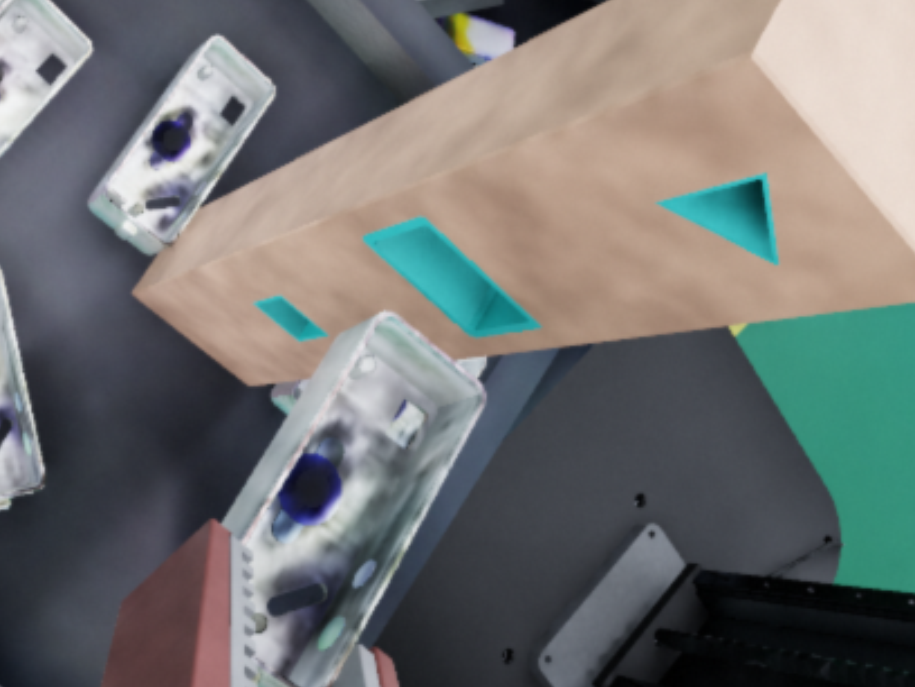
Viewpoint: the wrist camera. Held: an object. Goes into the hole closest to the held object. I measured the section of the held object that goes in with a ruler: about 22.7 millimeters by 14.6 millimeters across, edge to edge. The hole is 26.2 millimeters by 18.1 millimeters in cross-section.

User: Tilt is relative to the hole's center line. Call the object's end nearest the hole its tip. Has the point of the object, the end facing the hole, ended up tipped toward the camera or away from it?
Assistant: Away from it
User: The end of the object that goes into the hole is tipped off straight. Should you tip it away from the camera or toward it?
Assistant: toward
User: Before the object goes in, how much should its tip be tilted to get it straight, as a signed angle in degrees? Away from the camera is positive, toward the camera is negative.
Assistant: -5°
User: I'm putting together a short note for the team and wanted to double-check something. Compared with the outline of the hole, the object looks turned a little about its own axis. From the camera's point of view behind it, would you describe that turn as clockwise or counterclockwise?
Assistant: Counterclockwise
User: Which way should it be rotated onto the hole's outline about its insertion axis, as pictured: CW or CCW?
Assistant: CW
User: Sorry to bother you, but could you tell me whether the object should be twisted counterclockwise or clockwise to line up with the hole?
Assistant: Clockwise
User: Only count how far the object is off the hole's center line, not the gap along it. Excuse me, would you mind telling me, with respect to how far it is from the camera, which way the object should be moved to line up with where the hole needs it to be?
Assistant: Farther from the camera
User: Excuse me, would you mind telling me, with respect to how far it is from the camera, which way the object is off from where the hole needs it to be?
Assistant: Too near the camera
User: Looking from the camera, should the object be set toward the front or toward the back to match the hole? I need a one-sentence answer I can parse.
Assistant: It should be set toward the back.
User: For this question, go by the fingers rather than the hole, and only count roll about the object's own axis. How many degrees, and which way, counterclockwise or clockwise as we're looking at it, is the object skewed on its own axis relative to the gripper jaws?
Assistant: 7 degrees counterclockwise
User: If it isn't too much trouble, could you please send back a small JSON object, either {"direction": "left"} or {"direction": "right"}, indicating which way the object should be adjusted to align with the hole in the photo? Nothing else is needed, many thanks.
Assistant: {"direction": "left"}
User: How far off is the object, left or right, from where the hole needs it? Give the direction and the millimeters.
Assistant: 2 mm right
